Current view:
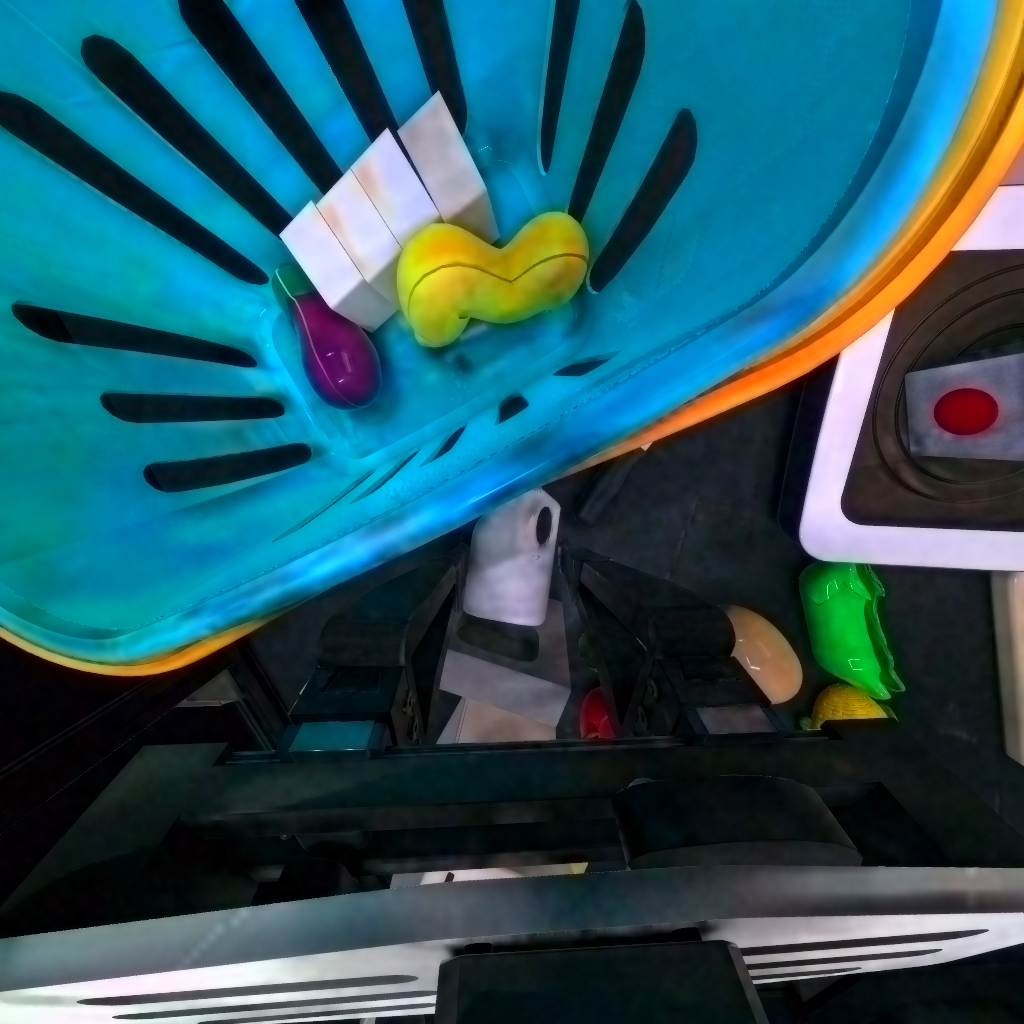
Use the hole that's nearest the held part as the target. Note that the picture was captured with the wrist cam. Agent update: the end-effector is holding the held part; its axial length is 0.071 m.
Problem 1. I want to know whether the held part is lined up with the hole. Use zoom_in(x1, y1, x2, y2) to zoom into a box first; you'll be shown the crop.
zoom_in(370, 460, 630, 720)
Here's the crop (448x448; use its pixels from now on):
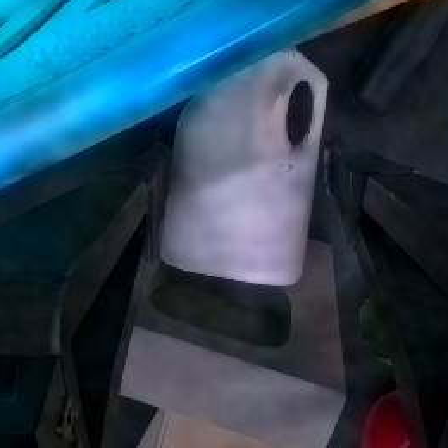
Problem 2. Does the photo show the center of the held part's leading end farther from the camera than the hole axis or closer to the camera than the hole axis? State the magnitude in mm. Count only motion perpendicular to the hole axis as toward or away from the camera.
0.1 mm closer
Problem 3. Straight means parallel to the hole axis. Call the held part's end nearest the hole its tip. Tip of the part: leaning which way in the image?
Right
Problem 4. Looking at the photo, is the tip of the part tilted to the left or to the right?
To the right.
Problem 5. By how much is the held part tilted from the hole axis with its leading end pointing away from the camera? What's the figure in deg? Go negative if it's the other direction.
-11.6
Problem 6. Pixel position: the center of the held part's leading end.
(231, 261)
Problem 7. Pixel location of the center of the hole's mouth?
(222, 297)
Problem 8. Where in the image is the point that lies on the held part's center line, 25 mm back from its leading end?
(243, 179)
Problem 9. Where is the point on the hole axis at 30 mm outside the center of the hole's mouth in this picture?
(249, 211)
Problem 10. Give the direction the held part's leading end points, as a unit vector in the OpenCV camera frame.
[-0.13, 0.99, 0.04]
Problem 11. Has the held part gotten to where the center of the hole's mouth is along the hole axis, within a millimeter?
no
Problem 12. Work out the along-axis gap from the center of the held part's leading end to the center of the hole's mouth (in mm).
12.6
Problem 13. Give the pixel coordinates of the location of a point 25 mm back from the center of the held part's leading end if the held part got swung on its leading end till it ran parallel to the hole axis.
(255, 187)
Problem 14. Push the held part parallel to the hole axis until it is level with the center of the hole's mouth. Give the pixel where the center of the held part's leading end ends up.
(220, 297)
